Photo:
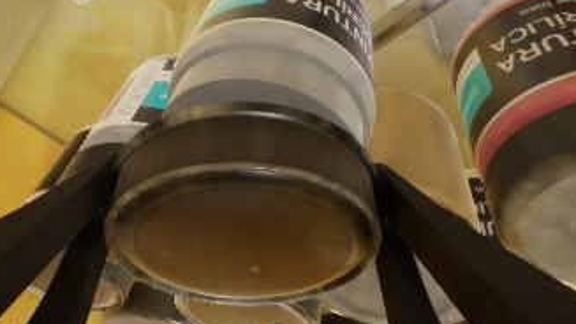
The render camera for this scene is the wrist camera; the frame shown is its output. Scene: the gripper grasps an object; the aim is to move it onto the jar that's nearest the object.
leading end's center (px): (245, 194)
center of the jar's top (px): (256, 158)
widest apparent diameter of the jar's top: 209 px
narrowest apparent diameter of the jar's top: 134 px
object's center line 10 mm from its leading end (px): (244, 229)
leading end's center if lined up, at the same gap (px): (248, 192)
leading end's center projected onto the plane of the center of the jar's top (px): (254, 160)
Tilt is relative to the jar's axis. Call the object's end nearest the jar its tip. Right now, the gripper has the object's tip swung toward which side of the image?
Left
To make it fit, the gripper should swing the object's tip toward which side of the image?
Right
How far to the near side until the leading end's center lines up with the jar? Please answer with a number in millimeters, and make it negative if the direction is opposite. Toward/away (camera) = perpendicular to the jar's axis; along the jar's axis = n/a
1.1
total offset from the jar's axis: 1.2 mm
